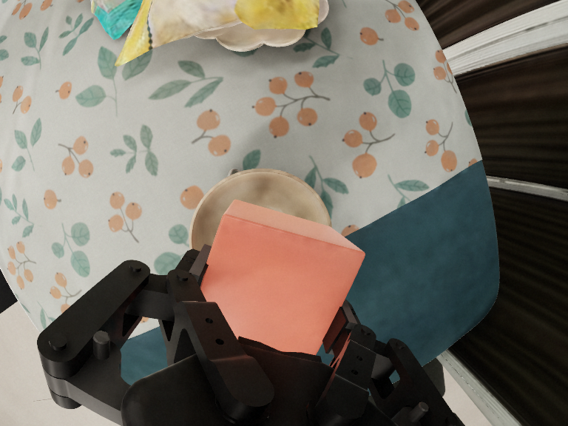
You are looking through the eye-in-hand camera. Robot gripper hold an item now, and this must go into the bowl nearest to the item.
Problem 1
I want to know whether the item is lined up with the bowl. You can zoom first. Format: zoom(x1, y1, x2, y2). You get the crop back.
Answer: zoom(160, 120, 400, 360)
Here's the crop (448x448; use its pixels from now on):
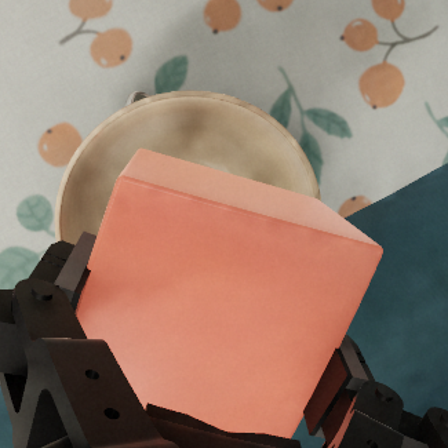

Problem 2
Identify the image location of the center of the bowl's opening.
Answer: x=190, y=229

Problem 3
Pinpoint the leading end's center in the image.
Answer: x=196, y=262

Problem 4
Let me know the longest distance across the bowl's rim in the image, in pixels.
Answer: 258

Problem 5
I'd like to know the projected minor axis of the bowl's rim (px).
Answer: 246

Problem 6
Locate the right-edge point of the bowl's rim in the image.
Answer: x=318, y=208

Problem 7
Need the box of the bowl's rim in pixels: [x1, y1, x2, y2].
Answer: [60, 96, 317, 344]

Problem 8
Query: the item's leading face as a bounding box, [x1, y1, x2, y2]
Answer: [79, 134, 318, 370]

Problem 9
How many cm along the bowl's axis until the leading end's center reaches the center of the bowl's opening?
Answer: 2.4 cm

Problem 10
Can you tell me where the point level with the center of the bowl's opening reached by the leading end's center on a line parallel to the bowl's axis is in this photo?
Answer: x=193, y=243

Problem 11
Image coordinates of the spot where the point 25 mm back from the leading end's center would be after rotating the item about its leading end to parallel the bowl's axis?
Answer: x=200, y=287

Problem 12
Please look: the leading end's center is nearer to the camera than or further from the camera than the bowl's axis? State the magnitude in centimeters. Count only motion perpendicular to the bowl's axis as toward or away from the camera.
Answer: 0.6 cm further

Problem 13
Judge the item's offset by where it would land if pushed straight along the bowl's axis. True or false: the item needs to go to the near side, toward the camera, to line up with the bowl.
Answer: True

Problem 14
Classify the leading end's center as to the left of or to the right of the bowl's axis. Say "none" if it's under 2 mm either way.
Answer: none

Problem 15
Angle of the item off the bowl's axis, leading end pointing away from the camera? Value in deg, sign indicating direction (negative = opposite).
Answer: 2
